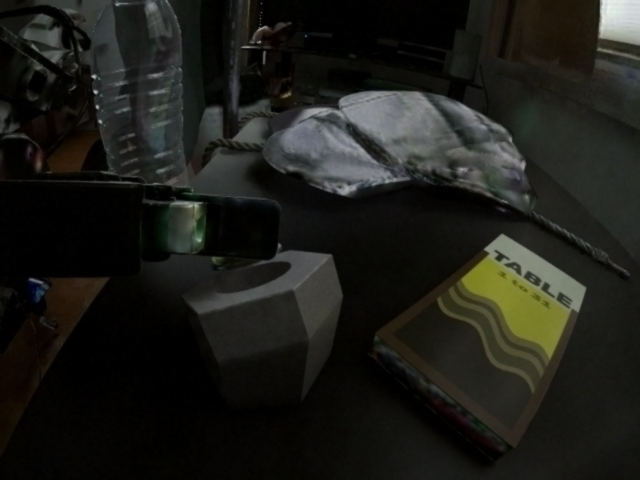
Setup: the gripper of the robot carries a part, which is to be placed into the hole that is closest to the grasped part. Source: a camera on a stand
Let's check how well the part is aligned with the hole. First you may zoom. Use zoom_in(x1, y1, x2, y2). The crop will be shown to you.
zoom_in(170, 210, 320, 360)
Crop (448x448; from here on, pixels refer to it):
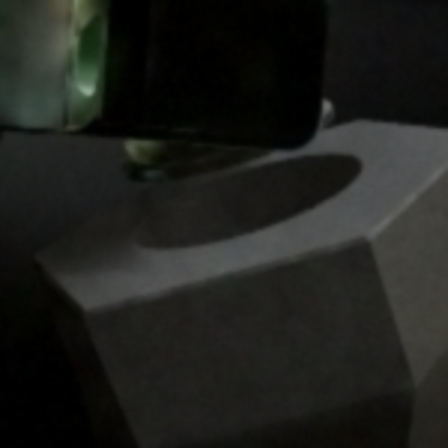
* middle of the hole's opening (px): (246, 198)
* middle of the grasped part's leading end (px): (229, 146)
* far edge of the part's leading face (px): (223, 127)
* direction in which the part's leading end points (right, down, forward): [0.23, 0.95, 0.20]
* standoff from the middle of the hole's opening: 7.4 mm
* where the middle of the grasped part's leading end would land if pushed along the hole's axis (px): (245, 193)
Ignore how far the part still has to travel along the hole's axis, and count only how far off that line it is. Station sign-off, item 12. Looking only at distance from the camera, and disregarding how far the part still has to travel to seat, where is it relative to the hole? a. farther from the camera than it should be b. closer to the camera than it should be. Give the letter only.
a
